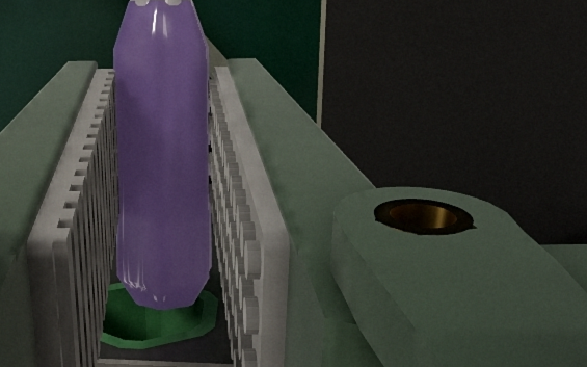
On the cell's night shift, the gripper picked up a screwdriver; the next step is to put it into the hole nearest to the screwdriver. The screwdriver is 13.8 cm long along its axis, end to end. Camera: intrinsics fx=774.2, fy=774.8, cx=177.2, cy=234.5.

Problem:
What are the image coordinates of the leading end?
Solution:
[165, 299]
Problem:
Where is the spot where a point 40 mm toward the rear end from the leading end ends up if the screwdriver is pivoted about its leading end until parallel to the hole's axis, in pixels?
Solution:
[160, 57]
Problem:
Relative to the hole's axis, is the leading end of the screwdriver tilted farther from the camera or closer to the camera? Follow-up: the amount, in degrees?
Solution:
closer, 7 deg
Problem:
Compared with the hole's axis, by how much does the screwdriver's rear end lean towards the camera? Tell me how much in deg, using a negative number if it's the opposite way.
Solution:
-7
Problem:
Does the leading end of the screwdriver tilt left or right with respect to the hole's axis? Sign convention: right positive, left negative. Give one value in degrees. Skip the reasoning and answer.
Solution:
-1
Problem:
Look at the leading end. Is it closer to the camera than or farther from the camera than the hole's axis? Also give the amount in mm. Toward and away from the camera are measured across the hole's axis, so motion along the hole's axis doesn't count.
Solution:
closer, 0.9 mm
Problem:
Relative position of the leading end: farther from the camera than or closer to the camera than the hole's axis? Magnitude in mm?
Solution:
closer, 0.9 mm
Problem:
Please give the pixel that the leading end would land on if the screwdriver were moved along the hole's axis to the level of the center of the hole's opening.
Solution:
[165, 311]
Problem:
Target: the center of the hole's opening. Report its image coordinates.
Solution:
[143, 310]
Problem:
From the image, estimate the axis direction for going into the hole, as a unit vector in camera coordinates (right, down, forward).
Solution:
[0.01, 0.93, 0.36]
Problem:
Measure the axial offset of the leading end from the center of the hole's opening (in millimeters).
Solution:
2.4 mm
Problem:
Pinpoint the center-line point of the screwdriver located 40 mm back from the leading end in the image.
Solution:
[161, 55]
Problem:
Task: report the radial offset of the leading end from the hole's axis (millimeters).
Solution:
3.8 mm
